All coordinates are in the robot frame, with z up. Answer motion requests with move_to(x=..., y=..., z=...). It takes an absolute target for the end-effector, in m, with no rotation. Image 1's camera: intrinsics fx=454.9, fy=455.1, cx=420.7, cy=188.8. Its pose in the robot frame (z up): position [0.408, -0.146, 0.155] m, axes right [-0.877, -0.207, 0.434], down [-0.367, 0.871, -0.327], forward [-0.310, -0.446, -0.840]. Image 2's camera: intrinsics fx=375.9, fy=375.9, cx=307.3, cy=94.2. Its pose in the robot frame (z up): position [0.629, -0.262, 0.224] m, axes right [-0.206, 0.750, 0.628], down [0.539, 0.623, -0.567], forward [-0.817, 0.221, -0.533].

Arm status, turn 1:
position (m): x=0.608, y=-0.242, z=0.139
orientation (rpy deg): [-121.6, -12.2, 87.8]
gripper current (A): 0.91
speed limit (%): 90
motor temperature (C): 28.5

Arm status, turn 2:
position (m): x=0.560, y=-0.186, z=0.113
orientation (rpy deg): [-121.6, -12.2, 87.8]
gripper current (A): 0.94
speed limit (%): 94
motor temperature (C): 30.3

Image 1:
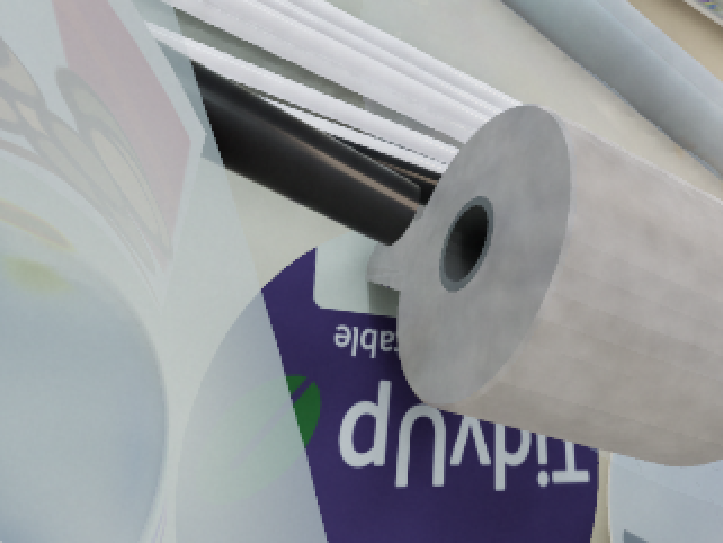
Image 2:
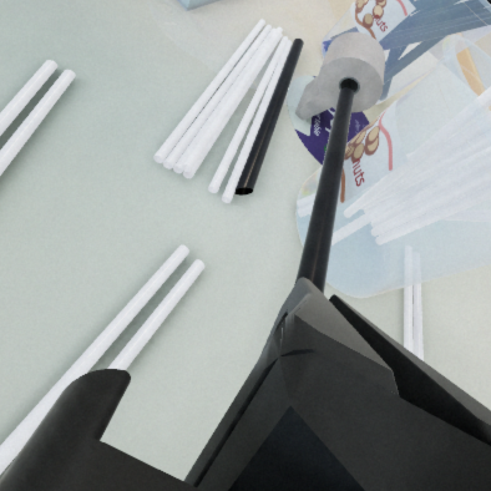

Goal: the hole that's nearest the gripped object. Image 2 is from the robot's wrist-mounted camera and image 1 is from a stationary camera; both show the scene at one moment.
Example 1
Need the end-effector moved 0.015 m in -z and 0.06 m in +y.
move_to(x=0.560, y=-0.126, z=0.098)

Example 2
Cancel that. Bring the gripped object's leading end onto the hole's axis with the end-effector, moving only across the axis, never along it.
move_to(x=0.560, y=-0.185, z=0.113)

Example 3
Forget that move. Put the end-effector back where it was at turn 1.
move_to(x=0.608, y=-0.242, z=0.139)
